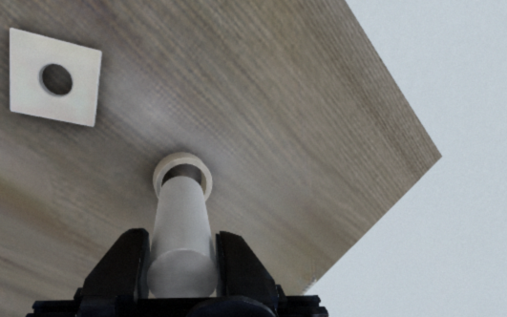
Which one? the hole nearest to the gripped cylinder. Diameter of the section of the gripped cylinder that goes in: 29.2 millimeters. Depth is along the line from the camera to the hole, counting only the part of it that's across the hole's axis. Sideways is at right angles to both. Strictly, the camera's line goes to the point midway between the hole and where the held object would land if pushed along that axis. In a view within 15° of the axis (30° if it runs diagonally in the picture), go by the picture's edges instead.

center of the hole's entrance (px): [184, 186]
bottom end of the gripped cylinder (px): [181, 196]
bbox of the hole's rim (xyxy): [161, 163, 207, 207]
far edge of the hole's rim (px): [193, 205]
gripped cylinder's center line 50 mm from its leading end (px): [181, 233]
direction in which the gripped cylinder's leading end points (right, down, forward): [-0.08, -0.42, 0.90]
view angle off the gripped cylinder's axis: 22°
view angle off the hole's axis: 24°
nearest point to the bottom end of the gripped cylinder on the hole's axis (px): [188, 193]
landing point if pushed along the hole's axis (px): [178, 189]
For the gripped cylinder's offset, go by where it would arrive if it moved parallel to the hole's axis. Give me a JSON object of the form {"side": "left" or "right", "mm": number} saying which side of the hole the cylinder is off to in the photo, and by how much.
{"side": "left", "mm": 5.1}
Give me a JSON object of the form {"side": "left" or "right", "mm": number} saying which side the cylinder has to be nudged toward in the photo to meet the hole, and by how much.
{"side": "right", "mm": 5.1}
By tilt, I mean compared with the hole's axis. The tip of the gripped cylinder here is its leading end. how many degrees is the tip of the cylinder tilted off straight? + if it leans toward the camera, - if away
-5°
